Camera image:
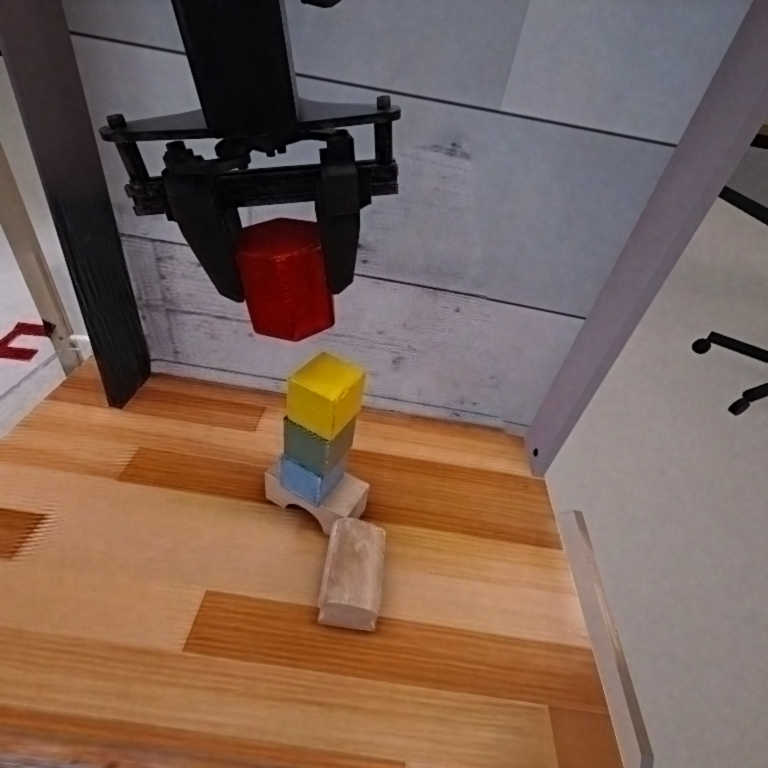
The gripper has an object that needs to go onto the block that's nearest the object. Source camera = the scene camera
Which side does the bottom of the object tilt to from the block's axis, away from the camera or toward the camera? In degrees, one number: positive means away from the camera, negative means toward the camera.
+1.3
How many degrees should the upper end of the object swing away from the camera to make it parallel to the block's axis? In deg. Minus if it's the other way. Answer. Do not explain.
+1.3
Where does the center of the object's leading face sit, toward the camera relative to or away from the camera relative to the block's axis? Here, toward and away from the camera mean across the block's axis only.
Away
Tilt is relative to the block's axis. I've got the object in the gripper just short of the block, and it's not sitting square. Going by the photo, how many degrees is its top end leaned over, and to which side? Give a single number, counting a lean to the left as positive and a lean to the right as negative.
10.1°
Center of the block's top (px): [328, 373]
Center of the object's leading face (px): [295, 317]
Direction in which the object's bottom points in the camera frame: [0.03, 0.74, 0.68]
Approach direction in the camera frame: [-0.15, 0.75, 0.64]
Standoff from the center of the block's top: 2.38 cm
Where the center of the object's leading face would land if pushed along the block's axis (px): [294, 356]
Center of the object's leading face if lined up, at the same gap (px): [331, 334]
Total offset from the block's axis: 2.14 cm
